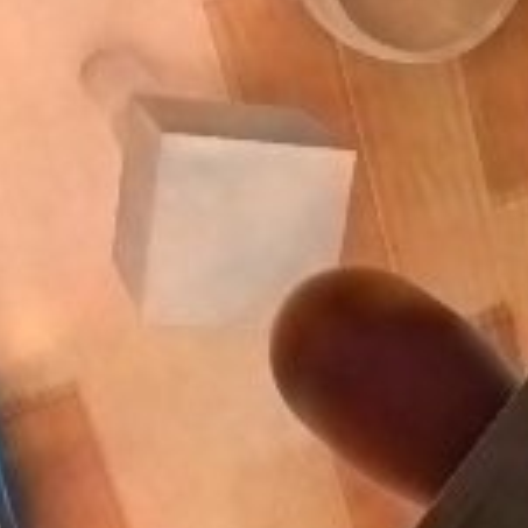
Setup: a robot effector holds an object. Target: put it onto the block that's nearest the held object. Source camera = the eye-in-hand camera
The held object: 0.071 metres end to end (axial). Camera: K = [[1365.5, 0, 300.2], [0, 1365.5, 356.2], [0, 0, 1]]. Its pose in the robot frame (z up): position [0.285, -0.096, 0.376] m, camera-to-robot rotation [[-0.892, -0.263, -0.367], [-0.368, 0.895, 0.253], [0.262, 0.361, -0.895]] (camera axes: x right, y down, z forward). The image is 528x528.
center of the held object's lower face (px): [335, 334]
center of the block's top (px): [249, 236]
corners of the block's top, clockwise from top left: [161, 130], [359, 149], [329, 333], [139, 323]
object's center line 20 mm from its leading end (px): [407, 393]
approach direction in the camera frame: [-0.26, -0.36, 0.90]
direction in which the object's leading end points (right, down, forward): [-0.33, -0.30, 0.90]
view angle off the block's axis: 21 degrees
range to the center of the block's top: 19.5 cm
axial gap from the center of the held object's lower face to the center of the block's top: 48.3 mm
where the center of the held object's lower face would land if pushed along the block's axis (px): [237, 216]

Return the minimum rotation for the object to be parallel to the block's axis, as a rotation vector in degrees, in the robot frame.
[-5, 2, 0]

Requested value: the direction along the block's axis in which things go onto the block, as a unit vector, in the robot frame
[0.00, 0.00, -1.00]

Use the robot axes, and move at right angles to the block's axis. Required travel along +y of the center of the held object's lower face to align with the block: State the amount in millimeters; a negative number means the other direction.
2.3

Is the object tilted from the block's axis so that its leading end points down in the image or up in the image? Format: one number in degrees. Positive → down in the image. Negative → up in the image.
3

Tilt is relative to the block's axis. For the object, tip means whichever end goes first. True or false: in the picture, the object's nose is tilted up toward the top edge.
False

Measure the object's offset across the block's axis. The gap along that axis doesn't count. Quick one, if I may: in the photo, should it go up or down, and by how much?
Down, 3.2 mm

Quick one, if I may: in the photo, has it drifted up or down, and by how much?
Up, 3.2 mm

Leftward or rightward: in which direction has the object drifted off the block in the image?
Leftward

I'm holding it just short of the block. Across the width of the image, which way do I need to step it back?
To the right.

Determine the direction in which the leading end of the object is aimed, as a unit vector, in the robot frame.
[0.04, 0.08, -1.00]

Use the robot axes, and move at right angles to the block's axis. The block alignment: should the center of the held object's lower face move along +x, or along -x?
-x
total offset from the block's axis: 3.5 mm
